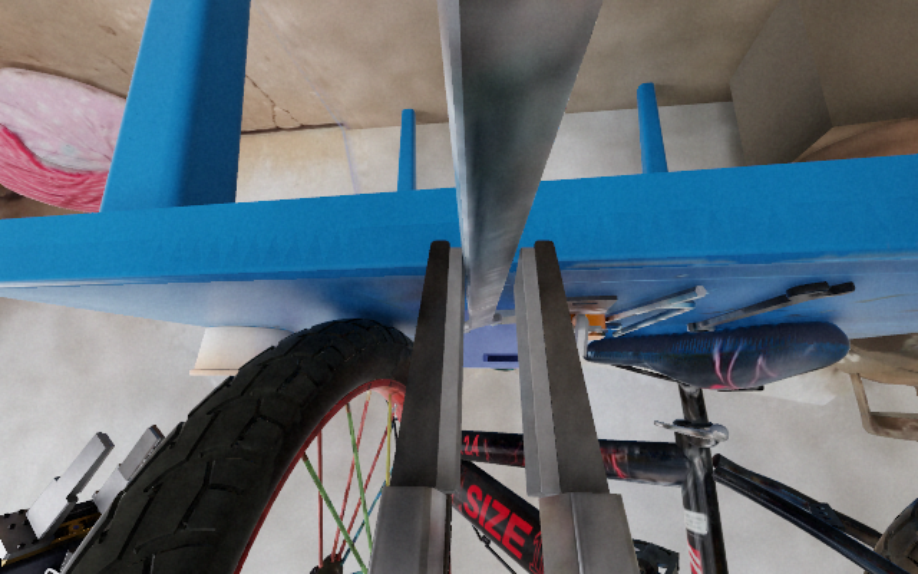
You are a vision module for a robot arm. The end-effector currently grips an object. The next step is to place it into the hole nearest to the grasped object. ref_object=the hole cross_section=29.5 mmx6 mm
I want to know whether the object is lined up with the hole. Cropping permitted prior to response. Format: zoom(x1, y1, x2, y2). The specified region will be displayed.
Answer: zoom(440, 270, 590, 420)
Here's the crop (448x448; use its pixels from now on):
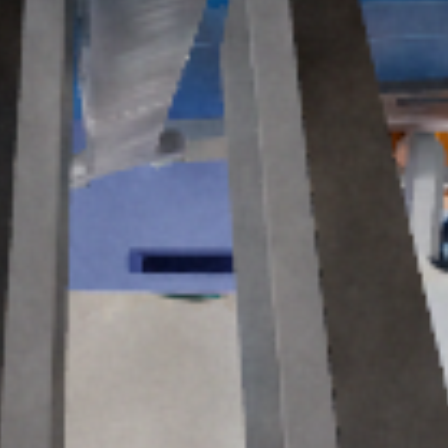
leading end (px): (118, 166)
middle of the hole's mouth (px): (186, 261)
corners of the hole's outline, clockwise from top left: (127, 249), (246, 249), (246, 273), (127, 273)
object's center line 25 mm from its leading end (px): (120, 152)
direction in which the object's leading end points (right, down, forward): [0.04, 0.22, 0.98]
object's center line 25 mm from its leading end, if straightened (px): (103, 150)
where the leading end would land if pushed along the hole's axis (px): (139, 189)
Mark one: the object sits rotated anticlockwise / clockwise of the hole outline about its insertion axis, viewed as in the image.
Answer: anticlockwise
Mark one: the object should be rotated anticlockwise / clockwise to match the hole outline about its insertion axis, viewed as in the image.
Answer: clockwise
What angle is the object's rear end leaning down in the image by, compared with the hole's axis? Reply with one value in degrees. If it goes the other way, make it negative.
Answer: 1
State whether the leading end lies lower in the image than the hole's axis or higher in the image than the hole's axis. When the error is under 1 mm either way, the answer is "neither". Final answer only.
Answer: higher
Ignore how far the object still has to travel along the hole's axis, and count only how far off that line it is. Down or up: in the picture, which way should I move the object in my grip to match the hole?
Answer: down
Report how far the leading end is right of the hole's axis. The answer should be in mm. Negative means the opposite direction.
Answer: -11
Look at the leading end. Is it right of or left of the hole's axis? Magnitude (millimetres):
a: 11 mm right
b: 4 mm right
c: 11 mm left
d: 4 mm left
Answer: c
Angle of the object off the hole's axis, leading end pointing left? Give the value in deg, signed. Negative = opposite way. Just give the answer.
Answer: 8
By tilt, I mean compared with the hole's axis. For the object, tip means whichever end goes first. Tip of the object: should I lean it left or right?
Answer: Right.
